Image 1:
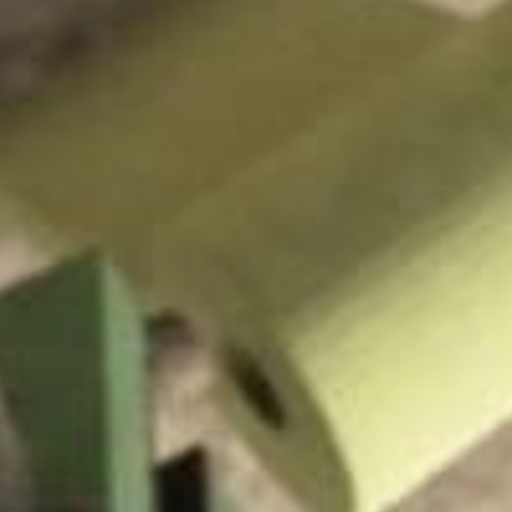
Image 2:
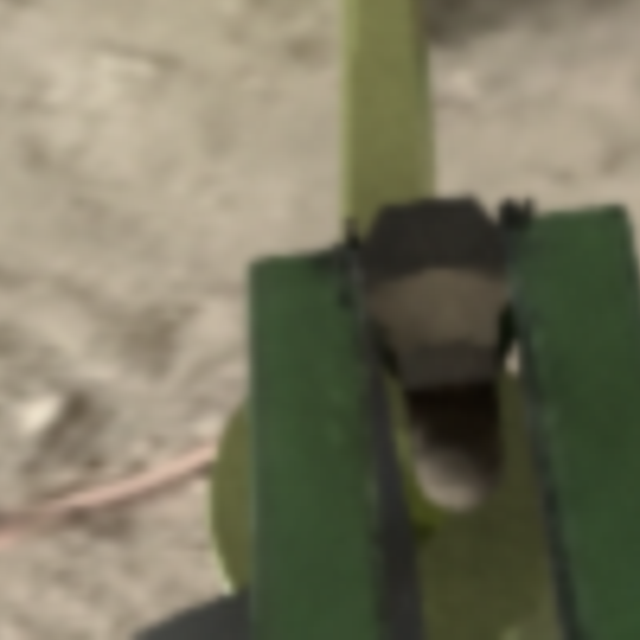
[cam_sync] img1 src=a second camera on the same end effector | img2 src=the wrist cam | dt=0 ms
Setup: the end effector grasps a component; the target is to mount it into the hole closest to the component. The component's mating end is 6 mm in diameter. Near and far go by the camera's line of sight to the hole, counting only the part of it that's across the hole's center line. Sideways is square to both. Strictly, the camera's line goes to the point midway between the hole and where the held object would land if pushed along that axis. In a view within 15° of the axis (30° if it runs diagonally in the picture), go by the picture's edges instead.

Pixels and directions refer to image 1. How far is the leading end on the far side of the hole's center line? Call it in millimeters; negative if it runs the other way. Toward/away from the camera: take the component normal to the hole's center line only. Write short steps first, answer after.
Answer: Image 1: leading end at (193, 341), hole at (250, 381)
Image 2: leading end at (459, 469), hole at (386, 491)
Let g be the gap along the axis, d the offset away from image 1's camera, and s the offset downward in image 1
s ≈ -4.4 mm
In image 1 it looks 1.7 mm out along the axis: 0.97 g + 0.26 d = 1.7
In image 2 it looks 0.5 mm out along the axis: 0.4 g + 0.85 d - 0.35 s = 0.5
Solving: g = 2.4 mm, d = -2.3 mm
Final answer: -2.3

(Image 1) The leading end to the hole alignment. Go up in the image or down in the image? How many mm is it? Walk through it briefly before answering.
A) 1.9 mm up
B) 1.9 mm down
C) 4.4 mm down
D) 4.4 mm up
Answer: Leading end at (193, 341), hole at (250, 381)
Gap along the axis ≈ 2.5 mm
Pushed straight in, it lands at (221, 322)
Its miss has a component of 64.7 px up in the image
Scale that way ≈ 14.57 px/mm
Offset = 64.7 / 14.57 = 4.4 mm
Final answer: C
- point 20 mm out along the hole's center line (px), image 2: (361, 355)
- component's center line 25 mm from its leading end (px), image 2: (436, 268)
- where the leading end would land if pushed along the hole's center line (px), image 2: (461, 484)

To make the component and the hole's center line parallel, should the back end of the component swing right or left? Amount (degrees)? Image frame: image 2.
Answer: left, 1°

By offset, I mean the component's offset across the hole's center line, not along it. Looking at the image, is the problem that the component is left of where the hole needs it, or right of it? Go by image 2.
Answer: It's right of it.

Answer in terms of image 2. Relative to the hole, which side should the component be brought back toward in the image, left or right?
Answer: Left

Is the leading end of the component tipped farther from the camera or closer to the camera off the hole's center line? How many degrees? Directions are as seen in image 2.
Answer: closer, 3°

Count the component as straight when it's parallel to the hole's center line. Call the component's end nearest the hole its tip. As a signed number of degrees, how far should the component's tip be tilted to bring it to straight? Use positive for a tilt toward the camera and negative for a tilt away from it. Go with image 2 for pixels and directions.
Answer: -3°
